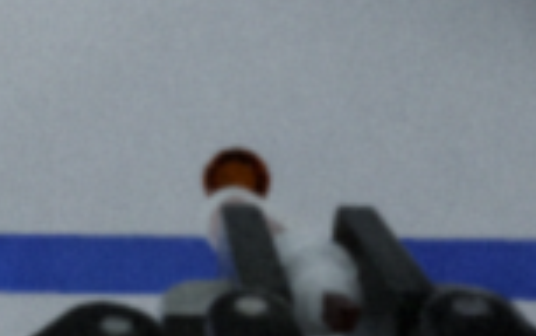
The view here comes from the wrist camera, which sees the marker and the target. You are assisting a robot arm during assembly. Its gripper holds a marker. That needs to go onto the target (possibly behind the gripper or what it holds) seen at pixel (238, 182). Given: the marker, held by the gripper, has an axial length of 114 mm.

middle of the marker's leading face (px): (233, 219)
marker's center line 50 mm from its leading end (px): (267, 250)
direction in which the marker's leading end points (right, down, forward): [0.01, -0.02, 1.00]
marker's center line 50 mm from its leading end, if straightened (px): (256, 243)
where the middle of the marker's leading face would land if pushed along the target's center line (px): (232, 218)
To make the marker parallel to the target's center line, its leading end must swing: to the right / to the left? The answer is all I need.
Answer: right
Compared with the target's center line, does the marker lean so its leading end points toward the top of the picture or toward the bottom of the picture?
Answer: up
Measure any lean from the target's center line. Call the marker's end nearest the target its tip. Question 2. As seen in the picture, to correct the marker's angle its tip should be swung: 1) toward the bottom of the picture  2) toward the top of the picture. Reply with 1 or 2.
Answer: 1
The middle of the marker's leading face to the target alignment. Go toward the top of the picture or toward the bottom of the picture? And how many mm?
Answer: up, 9.8 mm
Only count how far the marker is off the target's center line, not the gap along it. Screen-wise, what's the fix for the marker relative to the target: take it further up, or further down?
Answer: Take it further up on the screen.
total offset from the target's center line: 9.9 mm
